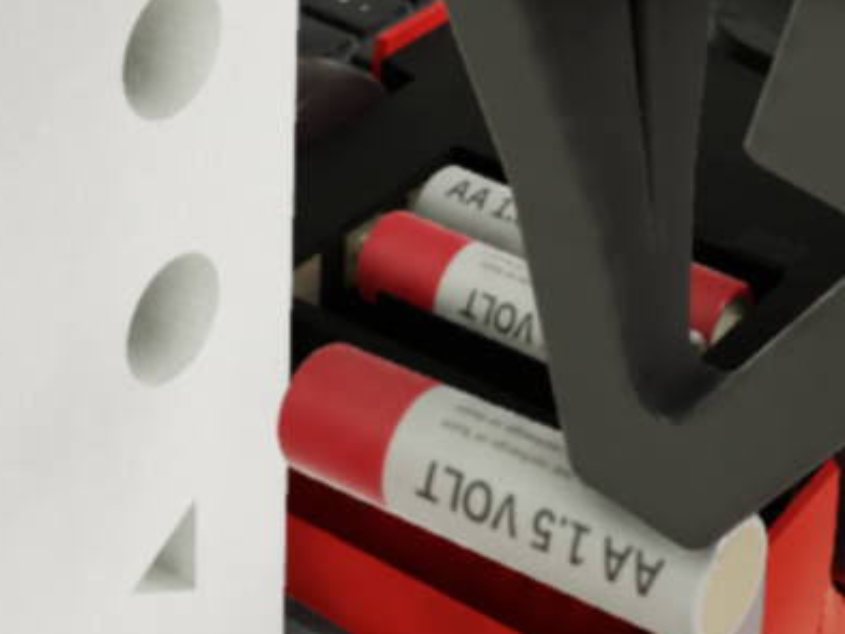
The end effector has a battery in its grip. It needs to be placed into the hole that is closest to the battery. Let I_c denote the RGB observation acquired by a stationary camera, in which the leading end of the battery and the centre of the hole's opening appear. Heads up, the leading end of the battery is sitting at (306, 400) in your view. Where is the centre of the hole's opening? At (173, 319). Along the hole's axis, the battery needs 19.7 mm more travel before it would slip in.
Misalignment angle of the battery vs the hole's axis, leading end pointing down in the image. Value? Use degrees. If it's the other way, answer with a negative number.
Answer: 2
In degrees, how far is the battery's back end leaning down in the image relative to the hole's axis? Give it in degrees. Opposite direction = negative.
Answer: -2
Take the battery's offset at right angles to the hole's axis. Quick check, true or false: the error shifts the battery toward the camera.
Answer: True
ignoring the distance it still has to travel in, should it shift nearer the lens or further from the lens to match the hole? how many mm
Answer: further from the lens, 0.7 mm
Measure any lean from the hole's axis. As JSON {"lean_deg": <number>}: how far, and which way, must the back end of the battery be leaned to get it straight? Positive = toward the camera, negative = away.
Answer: {"lean_deg": -2}
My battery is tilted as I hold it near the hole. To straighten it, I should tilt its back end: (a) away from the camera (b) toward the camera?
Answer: a
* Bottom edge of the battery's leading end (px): (281, 459)
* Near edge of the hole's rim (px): (137, 302)
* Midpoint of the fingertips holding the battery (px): (640, 508)
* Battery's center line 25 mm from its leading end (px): (506, 486)
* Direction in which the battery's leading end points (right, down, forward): [-0.76, -0.26, 0.60]
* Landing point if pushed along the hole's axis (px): (163, 332)
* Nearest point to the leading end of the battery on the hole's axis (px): (316, 386)
